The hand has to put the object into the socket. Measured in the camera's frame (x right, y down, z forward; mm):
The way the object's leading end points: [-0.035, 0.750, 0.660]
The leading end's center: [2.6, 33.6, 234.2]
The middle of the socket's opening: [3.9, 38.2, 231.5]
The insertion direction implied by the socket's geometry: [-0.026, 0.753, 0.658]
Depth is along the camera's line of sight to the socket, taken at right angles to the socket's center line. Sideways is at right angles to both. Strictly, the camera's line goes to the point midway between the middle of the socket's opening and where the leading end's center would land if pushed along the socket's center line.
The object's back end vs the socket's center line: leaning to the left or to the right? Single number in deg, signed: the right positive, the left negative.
0
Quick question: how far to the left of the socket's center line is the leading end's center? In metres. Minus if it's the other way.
0.002
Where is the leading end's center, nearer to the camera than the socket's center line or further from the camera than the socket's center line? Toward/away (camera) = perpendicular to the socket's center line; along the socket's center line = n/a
Further
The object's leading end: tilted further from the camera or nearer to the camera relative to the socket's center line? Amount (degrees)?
0°
